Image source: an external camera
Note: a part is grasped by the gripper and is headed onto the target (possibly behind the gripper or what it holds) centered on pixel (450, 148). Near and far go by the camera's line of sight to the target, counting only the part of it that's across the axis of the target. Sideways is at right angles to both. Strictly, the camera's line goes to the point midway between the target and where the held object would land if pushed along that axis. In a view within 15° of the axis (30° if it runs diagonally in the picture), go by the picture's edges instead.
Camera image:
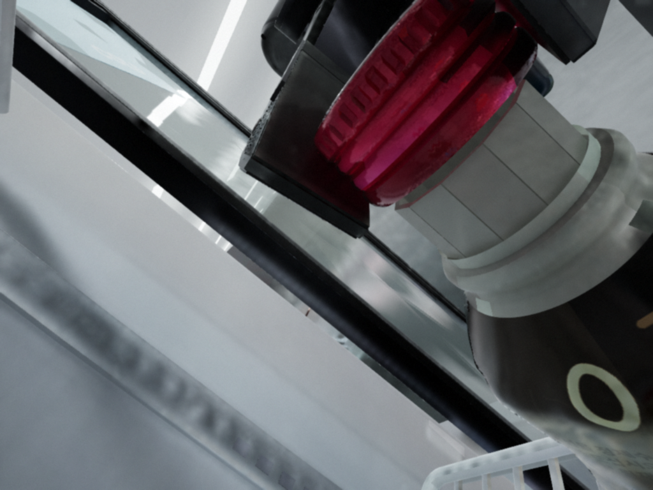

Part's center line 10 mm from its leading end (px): (410,100)
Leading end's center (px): (448,136)
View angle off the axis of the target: 79°
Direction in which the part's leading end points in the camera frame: [0.74, 0.66, 0.10]
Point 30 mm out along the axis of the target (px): (338,43)
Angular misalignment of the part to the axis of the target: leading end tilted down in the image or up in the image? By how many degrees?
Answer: Down, 1°
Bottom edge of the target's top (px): (393,206)
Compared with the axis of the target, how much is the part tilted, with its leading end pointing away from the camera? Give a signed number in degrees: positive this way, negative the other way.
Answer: -1
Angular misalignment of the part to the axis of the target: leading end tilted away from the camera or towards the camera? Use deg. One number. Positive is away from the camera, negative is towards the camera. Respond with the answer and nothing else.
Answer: -1
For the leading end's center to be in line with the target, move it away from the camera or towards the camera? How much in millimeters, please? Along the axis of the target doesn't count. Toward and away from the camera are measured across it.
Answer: Away, 4 mm
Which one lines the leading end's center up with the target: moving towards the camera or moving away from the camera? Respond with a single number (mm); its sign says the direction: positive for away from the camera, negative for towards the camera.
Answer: 4
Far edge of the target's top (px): (441,138)
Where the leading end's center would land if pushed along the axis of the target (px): (458,146)
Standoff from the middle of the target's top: 3 mm
